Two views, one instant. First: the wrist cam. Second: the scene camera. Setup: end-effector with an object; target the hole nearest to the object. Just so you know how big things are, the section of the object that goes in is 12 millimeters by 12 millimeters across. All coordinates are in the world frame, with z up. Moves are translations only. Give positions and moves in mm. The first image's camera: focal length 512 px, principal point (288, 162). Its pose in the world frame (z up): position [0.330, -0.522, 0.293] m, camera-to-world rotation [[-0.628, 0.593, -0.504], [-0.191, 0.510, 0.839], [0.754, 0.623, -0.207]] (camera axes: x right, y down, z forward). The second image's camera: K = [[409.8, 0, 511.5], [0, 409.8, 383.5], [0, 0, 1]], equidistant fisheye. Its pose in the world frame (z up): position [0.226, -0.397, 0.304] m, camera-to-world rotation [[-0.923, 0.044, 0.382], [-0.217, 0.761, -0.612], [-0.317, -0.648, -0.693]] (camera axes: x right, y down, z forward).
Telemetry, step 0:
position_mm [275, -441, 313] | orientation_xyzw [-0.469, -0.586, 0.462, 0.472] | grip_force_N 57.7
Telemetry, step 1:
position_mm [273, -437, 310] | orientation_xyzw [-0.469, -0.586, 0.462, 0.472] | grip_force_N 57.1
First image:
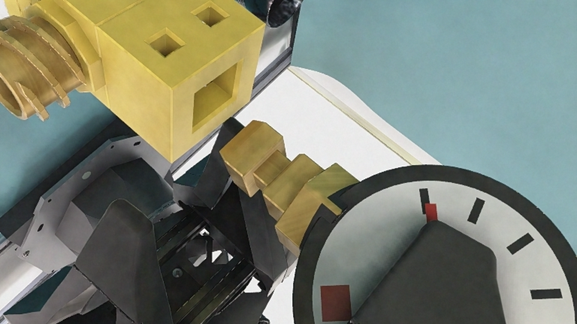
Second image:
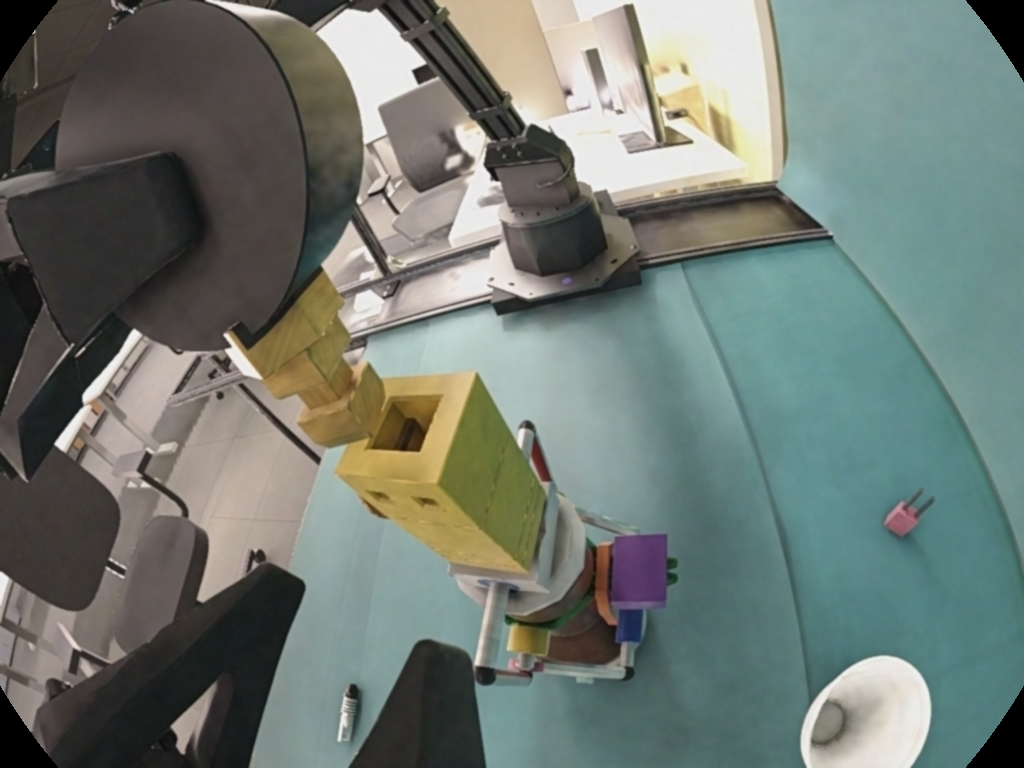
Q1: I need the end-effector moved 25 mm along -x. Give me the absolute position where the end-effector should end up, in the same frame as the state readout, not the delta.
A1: [248, -437, 310]
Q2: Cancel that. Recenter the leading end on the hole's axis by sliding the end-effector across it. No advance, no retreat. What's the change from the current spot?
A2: [-2, -7, 0]
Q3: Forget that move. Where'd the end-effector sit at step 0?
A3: [275, -441, 313]
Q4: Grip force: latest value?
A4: 57.1 N
